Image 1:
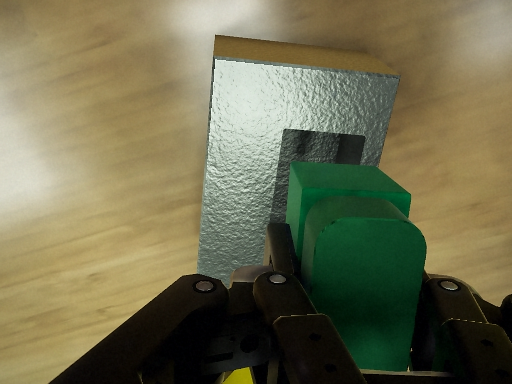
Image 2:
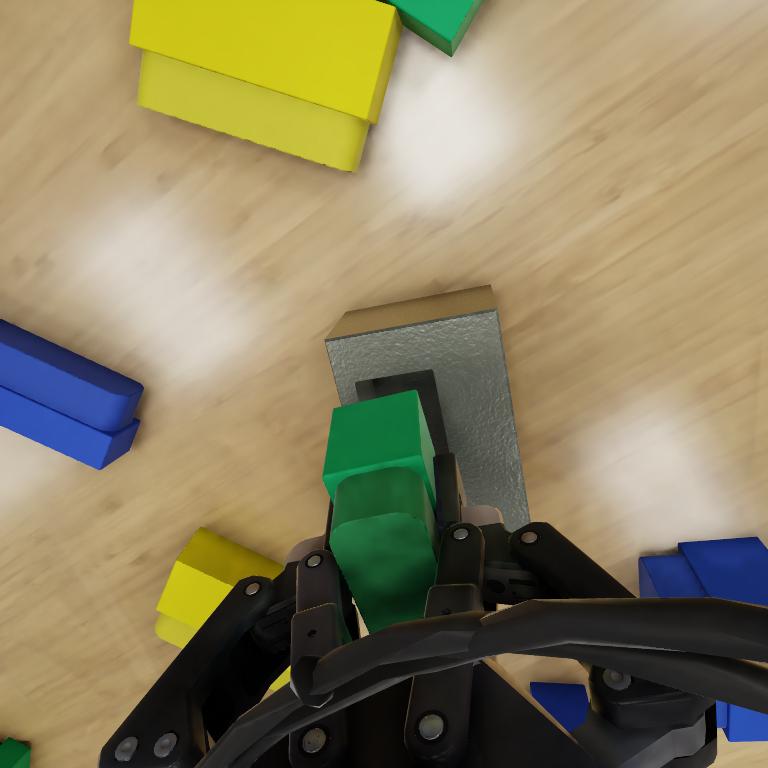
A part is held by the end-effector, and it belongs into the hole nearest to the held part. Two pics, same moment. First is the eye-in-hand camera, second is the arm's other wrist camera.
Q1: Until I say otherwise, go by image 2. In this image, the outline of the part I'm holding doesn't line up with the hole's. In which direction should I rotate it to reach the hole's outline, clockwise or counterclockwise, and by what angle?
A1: Clockwise, 3°.

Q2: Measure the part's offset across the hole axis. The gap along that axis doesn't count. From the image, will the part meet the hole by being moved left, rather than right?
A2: No

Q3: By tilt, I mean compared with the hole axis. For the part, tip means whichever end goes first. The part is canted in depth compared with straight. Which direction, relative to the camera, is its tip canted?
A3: Toward the camera

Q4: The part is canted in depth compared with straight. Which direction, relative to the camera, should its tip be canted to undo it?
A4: Away from the camera

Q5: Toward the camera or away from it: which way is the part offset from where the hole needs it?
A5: Toward

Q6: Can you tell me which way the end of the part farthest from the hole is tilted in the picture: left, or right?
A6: Right

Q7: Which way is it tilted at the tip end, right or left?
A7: left

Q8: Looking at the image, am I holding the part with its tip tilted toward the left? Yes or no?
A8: Yes
